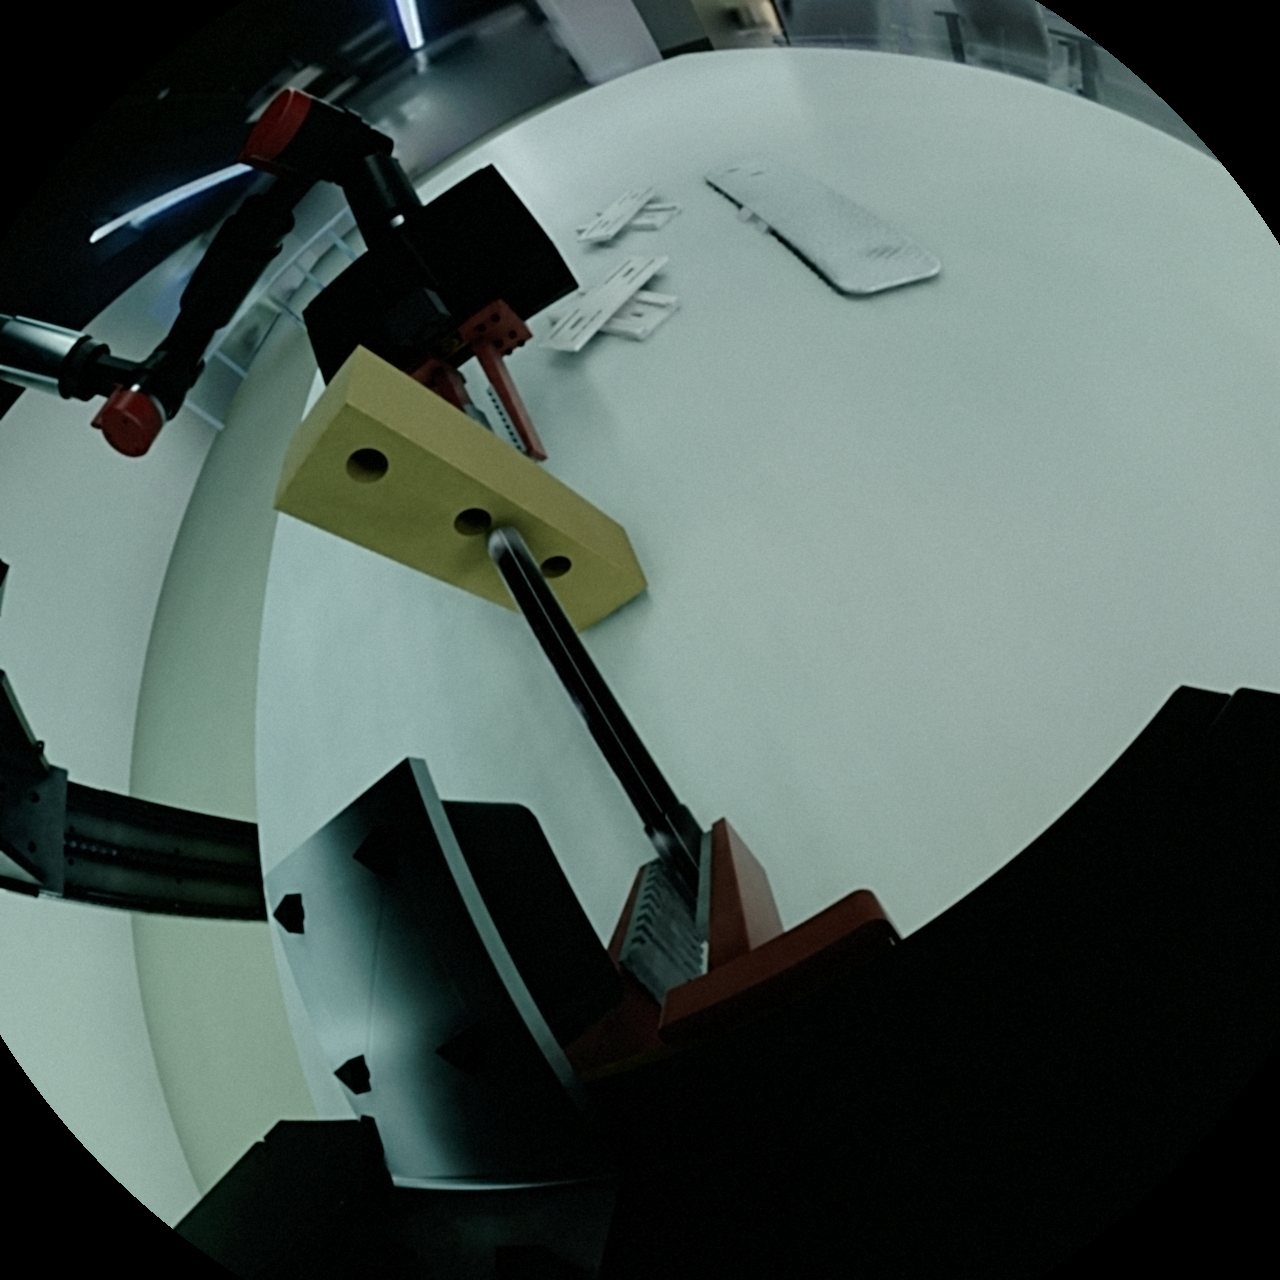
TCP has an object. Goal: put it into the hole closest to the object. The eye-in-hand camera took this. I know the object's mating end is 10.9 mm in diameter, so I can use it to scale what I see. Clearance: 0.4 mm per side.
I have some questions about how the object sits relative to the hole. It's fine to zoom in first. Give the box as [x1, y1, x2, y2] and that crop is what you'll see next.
[420, 510, 580, 670]
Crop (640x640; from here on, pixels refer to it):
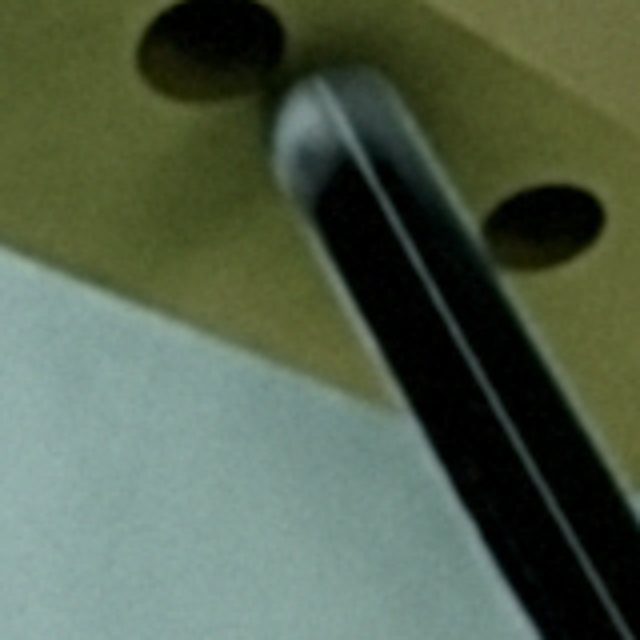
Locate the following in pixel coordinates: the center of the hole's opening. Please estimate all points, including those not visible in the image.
(210, 50)
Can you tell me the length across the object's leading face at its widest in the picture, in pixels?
137
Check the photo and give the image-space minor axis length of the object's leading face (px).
84
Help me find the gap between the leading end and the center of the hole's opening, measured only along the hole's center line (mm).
4
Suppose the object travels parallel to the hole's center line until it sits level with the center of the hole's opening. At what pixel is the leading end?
(314, 75)
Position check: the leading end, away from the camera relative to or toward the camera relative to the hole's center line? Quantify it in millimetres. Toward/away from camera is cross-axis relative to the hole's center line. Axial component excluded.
5 mm away
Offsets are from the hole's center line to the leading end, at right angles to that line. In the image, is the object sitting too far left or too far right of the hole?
Right
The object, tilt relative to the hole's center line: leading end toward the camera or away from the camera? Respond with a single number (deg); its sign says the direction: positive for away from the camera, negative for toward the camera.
-3.9
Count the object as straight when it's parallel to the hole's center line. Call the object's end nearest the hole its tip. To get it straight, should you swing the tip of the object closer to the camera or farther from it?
farther
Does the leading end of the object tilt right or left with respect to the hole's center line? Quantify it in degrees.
13.1° left
